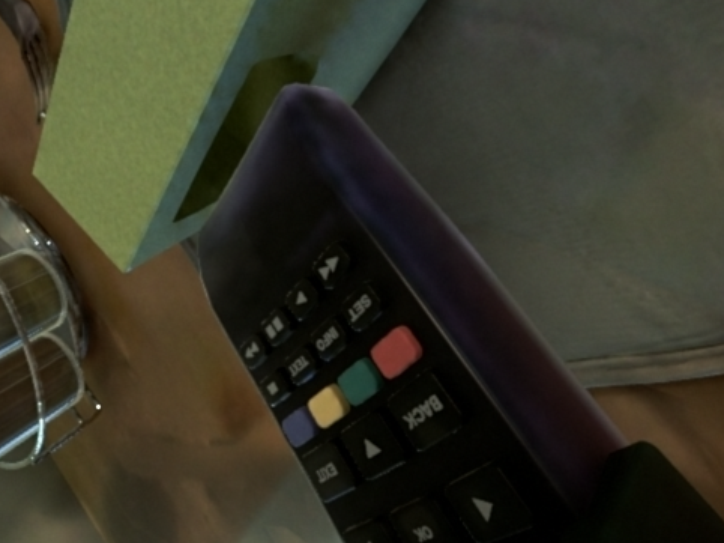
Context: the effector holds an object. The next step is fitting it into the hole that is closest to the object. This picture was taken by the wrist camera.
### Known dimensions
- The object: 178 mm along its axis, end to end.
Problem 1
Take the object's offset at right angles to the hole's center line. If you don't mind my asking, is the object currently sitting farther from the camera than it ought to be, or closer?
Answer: closer
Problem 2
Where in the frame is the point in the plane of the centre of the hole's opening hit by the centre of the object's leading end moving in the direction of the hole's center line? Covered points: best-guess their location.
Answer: (237, 138)
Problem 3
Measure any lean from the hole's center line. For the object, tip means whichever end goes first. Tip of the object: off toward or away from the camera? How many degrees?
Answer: Away, 12°
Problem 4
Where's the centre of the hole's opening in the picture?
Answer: (249, 136)
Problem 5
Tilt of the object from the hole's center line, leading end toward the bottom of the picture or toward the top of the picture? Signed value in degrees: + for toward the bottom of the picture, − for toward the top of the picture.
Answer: -10
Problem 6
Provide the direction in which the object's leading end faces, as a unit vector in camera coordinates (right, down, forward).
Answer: [-0.52, -0.77, 0.37]
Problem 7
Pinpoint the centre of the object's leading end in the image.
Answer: (259, 160)
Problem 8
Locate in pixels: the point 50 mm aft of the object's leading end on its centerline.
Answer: (409, 383)
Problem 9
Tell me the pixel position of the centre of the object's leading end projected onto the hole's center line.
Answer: (271, 157)
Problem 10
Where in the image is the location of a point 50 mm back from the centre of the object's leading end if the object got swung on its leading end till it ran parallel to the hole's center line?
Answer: (449, 345)
